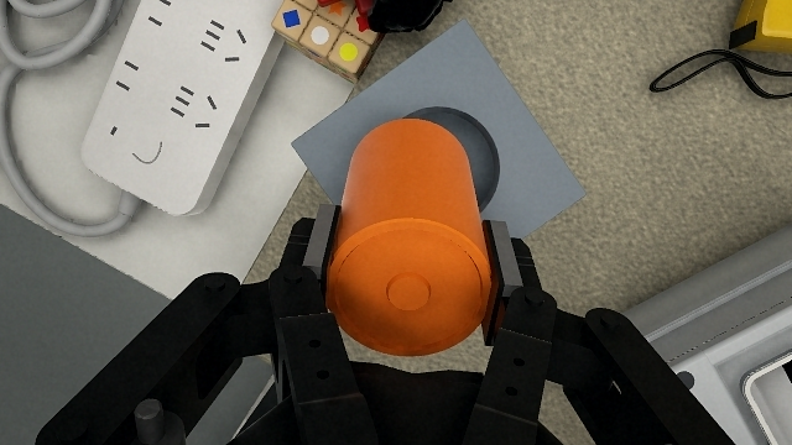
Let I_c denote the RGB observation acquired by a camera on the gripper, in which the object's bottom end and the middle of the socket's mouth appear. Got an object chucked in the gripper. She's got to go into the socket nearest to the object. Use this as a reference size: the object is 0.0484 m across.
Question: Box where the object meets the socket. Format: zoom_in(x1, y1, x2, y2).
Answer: zoom_in(130, 15, 560, 445)
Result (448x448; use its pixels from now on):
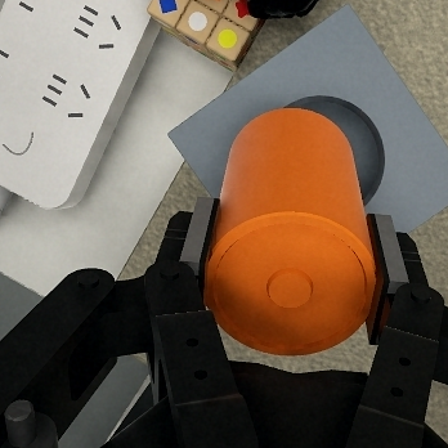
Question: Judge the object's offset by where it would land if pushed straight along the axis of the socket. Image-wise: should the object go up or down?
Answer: Up
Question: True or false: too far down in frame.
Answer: True
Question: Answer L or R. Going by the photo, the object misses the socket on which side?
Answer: L
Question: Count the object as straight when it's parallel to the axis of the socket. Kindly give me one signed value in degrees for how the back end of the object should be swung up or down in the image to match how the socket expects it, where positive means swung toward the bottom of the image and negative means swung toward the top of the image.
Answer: -25.3°
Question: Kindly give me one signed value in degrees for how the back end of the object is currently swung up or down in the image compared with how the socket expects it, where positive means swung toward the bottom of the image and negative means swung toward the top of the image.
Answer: +25.3°
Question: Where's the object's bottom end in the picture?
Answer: [290, 167]
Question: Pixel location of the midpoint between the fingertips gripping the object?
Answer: [290, 239]
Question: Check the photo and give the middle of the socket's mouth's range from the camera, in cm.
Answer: 26.4 cm
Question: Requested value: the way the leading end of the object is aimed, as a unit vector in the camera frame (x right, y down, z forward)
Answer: [0.02, -0.49, 0.87]
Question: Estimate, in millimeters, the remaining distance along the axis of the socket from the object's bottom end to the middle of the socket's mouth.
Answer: Unclear when looking along the axis: about 6 to 34 mm. A side view would help.
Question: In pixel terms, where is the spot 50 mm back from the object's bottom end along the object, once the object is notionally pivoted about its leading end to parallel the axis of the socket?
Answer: [289, 165]
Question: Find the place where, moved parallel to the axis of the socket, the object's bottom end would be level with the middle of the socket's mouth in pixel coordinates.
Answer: [291, 167]
